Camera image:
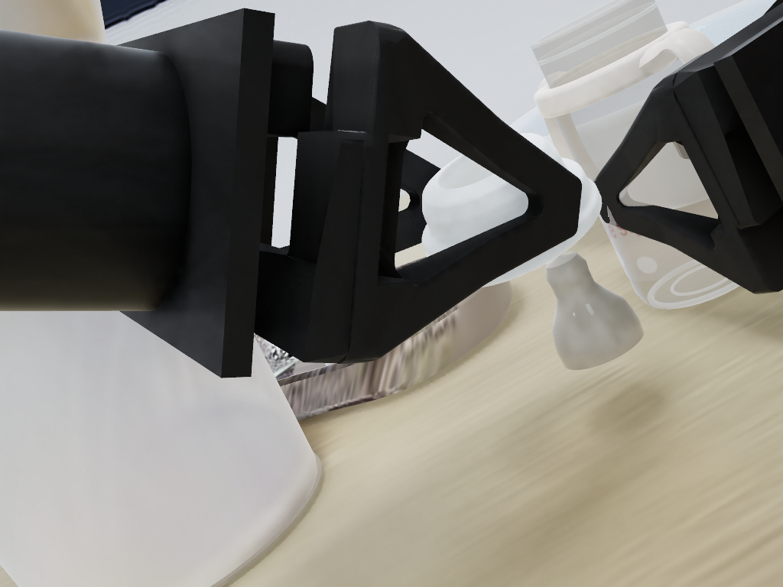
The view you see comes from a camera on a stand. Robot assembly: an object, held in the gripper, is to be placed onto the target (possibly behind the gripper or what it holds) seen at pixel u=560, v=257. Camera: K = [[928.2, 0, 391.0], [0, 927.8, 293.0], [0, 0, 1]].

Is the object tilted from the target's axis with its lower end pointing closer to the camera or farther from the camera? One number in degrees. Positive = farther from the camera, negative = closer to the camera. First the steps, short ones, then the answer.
Lower end at (514, 234)
20 mm back along its center line: (485, 174)
If it were straight, that would be at (483, 171)
The difference has a component of 2.2 px closer to the camera
At about 0.53 px/mm, that's 2.2 / 0.53 = 4.2 mm
Its top leans asin(4.2 / 20) = 12° that way, so its lower end points farther from the camera
So: 12
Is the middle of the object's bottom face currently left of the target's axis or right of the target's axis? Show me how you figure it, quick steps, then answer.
Lower end at (514, 234), target at (560, 257)
Gap along the axis ≈ 11.3 mm
Pushed straight on, it lands at (531, 269)
Its miss has a component of 30.7 px left
Scale that way ≈ 3.6 px/mm
Offset = 30.7 / 3.6 = 8.5 mm
So: left
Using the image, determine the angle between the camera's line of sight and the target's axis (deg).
75
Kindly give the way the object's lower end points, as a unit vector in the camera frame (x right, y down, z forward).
[0.45, 0.79, 0.41]
